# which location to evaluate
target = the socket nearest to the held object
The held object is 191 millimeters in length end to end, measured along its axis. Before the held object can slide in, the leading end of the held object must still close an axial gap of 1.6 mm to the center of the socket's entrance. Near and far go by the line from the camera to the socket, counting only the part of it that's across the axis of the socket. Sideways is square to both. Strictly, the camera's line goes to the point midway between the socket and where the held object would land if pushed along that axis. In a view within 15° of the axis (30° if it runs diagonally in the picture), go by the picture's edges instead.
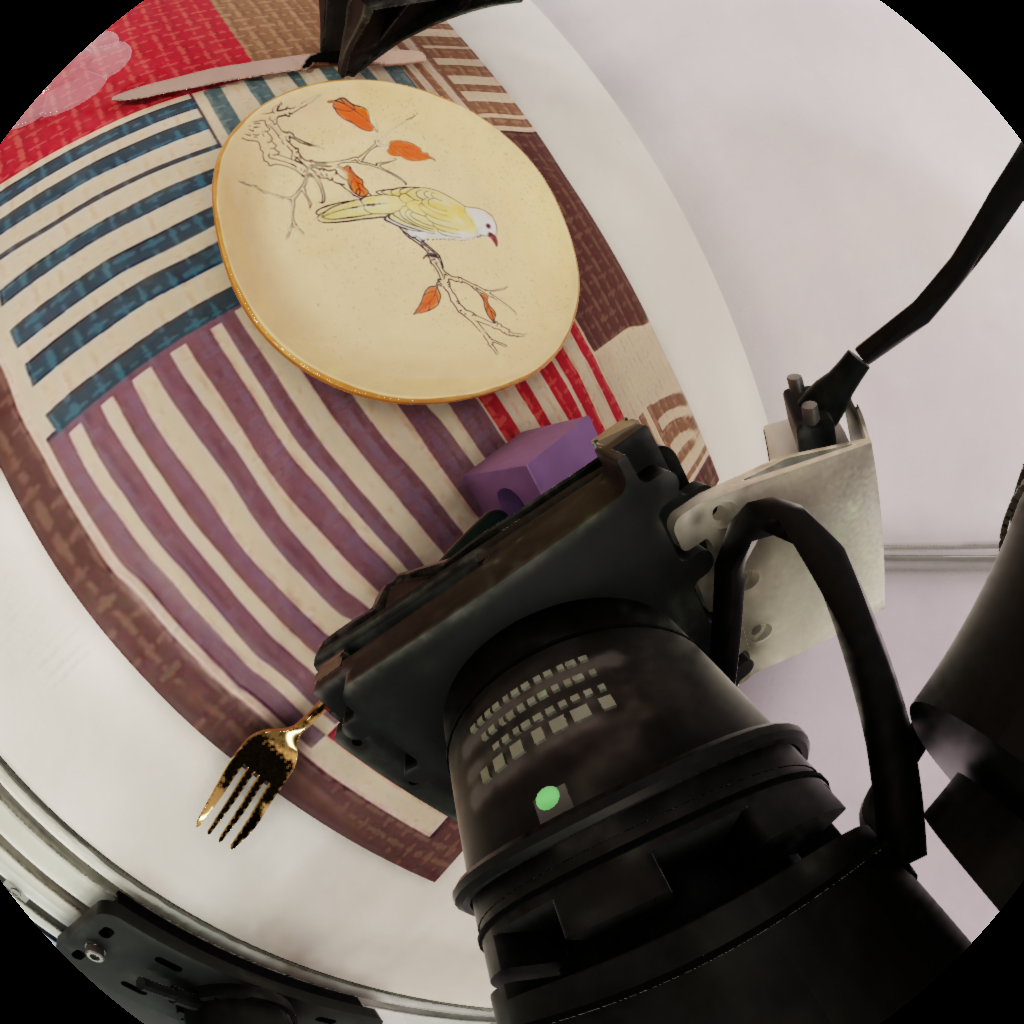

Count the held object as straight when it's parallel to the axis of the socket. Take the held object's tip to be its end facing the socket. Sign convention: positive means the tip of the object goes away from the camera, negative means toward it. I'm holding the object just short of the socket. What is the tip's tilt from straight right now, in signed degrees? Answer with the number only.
-3.3

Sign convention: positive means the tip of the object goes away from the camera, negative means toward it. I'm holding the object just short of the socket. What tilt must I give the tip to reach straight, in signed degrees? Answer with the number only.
3.3

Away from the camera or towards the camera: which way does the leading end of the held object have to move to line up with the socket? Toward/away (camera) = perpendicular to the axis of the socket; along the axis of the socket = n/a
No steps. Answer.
towards

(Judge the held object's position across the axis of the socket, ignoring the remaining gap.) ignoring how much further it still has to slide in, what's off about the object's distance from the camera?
it's too far

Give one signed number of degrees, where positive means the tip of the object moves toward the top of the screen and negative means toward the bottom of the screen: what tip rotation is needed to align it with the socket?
-4.5

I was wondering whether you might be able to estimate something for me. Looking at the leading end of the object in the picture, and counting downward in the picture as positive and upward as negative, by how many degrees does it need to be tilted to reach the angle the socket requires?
+4.5°
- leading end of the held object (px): (506, 515)
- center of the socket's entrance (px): (513, 507)
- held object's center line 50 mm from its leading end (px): (432, 591)
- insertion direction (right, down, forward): [0.65, -0.56, 0.52]
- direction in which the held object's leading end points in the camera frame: [0.61, -0.64, 0.46]
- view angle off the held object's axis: 63.2°
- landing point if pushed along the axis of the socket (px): (508, 513)
